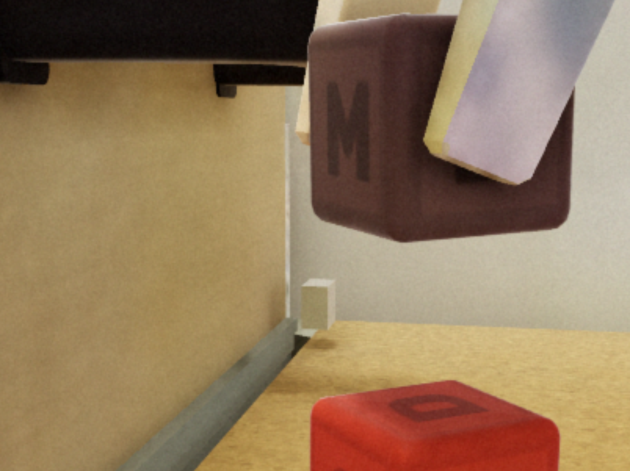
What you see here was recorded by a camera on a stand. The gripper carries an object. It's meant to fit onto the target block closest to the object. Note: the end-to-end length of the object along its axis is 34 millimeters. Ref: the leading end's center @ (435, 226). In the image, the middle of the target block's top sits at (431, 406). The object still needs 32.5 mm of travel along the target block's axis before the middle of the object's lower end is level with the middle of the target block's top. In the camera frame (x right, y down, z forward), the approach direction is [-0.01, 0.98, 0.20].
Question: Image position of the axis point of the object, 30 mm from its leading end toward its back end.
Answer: (436, 47)
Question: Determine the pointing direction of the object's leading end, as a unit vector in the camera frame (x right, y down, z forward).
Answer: [0.01, 0.97, 0.22]
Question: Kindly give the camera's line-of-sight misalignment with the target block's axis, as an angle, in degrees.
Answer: 73.4°
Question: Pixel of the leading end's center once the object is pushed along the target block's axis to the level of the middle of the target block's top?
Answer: (430, 406)
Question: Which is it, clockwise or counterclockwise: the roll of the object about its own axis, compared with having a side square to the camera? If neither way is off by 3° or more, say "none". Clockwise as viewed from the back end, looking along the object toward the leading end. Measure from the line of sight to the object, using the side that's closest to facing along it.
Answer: counterclockwise
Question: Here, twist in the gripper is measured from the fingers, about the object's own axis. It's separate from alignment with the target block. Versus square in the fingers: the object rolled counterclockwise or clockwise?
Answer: clockwise
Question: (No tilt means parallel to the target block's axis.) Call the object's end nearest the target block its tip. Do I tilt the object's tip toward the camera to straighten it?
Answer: Yes.
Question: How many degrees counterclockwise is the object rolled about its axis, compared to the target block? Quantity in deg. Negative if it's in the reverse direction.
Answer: -3.4
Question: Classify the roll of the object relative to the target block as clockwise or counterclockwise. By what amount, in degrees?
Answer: clockwise, 3.4°
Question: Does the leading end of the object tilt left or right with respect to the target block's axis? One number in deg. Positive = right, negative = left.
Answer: 1.1
